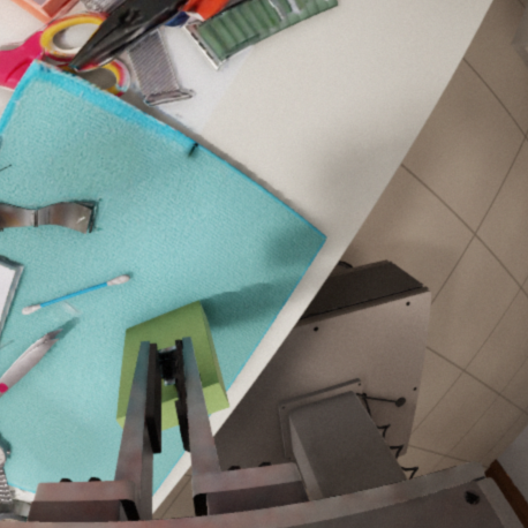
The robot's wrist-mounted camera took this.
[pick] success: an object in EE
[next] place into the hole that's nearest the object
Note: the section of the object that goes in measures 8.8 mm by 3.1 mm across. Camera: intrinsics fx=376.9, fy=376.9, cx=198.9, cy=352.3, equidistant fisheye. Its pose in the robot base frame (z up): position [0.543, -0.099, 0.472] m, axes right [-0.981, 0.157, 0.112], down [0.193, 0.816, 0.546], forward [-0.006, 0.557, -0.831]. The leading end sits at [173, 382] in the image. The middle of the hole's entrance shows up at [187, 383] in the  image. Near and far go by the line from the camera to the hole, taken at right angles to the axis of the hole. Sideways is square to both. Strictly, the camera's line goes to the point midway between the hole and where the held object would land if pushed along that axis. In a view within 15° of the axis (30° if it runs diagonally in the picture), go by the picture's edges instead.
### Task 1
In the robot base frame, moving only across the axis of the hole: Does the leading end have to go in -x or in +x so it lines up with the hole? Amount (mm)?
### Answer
-x, 5 mm
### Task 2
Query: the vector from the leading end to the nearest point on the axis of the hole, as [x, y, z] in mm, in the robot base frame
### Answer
[-4.9, -1.0, -3.3]
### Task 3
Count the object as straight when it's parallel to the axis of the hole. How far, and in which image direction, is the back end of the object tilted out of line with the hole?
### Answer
10° to the right
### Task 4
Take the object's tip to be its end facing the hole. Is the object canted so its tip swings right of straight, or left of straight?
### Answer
Left
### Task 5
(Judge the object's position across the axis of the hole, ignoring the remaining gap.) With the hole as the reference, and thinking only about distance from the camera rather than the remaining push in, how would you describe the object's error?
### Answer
Closer to the camera than the target
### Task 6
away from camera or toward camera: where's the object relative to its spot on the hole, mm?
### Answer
toward camera, 2 mm
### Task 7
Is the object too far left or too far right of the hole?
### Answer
left
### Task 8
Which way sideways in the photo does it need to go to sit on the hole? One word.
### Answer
right
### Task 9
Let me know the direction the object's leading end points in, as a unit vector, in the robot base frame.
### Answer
[-0.03, 1.00, 0.00]
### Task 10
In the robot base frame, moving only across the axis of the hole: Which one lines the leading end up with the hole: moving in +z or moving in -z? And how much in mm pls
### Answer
-z, 3 mm
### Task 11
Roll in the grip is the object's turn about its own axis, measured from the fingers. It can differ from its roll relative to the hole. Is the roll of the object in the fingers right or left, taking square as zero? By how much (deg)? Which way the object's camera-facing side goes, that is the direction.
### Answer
Right, 6°
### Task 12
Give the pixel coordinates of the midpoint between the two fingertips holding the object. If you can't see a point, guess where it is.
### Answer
[168, 359]
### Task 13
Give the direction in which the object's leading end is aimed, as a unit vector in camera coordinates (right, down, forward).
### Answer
[0.19, 0.81, 0.56]
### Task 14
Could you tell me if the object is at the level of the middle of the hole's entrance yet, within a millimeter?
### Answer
No
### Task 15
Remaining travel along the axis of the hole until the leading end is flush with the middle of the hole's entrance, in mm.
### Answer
5 mm
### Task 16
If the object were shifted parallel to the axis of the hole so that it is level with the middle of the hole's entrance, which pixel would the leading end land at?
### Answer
[177, 391]
